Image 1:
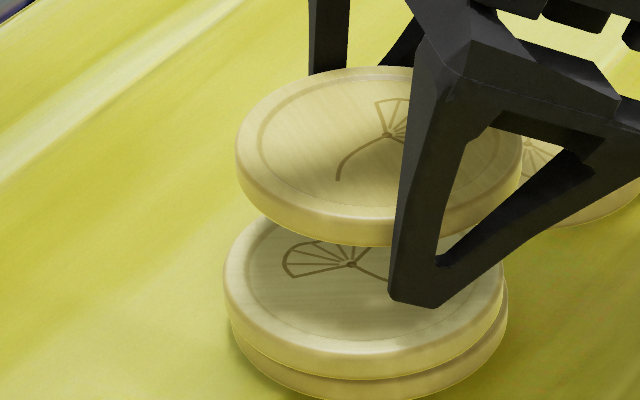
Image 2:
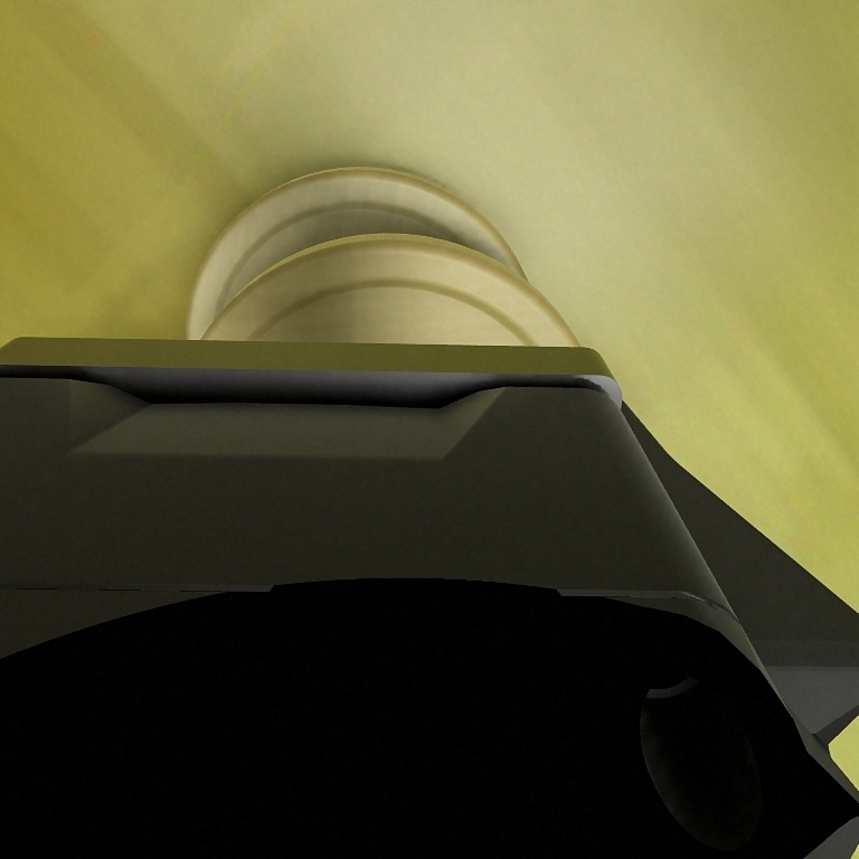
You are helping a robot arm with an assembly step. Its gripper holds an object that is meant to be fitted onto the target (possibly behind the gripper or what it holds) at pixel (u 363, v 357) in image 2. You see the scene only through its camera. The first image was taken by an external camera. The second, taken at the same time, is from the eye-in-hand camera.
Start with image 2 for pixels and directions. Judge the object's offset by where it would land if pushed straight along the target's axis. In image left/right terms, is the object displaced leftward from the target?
No
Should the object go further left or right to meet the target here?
left
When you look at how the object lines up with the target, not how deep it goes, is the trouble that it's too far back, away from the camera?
Yes
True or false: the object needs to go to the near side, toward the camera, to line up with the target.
True
